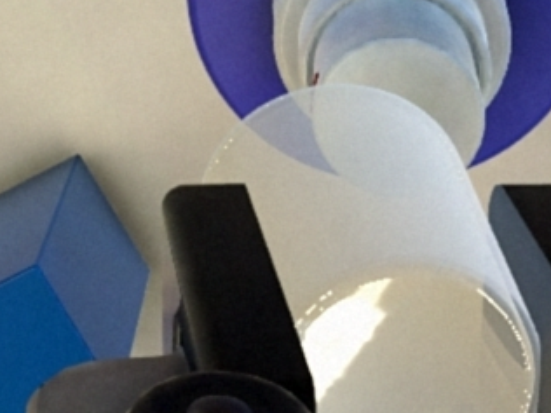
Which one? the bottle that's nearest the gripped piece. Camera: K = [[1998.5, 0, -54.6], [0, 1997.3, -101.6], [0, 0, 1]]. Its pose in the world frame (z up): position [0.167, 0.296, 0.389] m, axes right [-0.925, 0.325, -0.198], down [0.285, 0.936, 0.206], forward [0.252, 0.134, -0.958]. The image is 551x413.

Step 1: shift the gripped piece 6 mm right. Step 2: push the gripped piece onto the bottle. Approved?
No. Swing the gripped piece's rear end 10° left and 5° towards the camera, pivoting on its leading end. Then make that move, and slide it straight on.
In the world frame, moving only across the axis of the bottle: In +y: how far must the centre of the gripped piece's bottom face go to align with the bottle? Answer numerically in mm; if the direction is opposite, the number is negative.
1
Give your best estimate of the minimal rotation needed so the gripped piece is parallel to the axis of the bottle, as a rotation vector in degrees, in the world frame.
[8, 9, 0]
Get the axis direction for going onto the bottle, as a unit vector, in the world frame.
[0.00, 0.00, -1.00]
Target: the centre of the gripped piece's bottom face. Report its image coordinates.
(332, 208)
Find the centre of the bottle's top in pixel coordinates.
(397, 120)
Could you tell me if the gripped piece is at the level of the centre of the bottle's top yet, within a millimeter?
No
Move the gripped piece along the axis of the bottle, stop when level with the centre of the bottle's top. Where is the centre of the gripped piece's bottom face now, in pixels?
(335, 123)
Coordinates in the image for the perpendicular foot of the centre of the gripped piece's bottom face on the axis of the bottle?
(403, 205)
